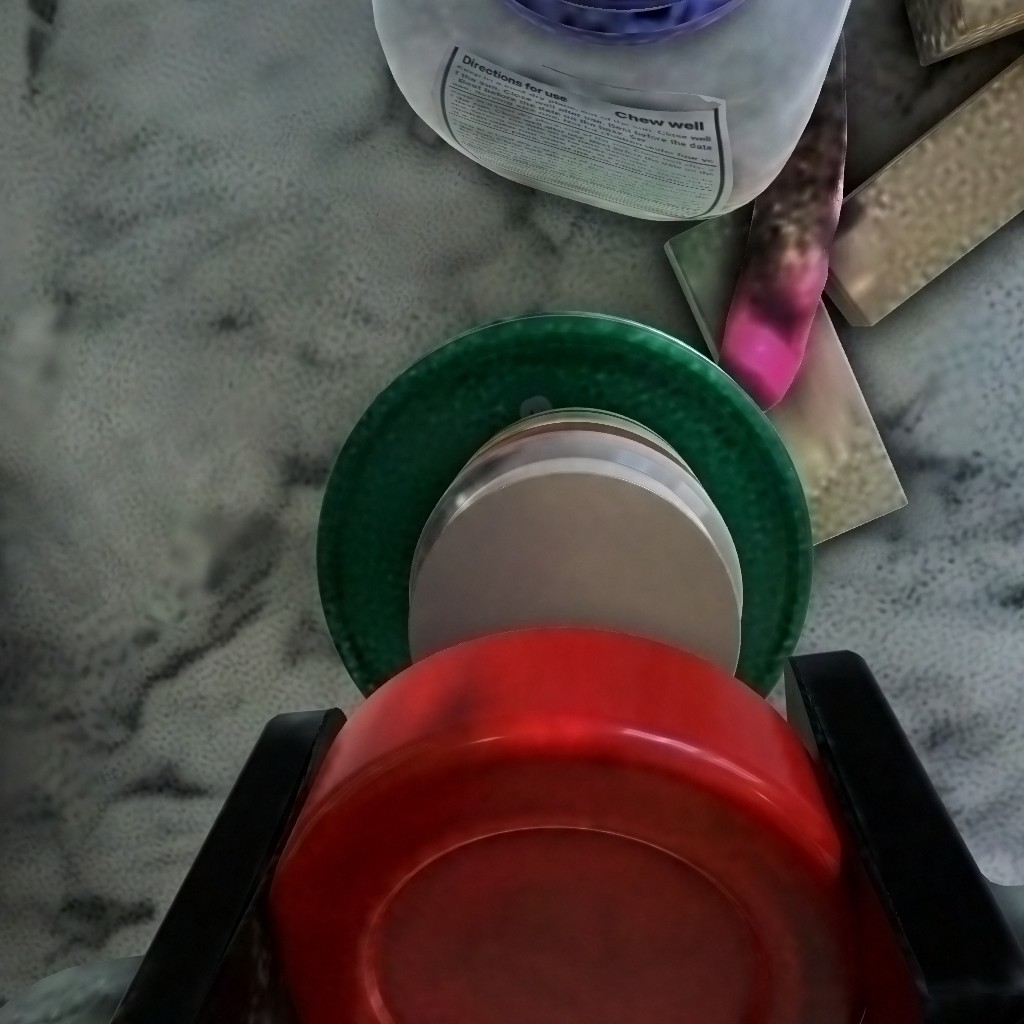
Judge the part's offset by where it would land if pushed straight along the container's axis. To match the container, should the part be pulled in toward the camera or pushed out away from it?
Pulled in

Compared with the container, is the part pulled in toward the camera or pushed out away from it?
Pushed out

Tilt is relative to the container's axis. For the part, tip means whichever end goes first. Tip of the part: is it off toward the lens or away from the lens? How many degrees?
Toward the lens, 12°

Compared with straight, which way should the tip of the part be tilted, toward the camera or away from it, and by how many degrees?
Away from the camera, 12°

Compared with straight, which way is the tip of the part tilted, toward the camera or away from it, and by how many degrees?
Toward the camera, 12°
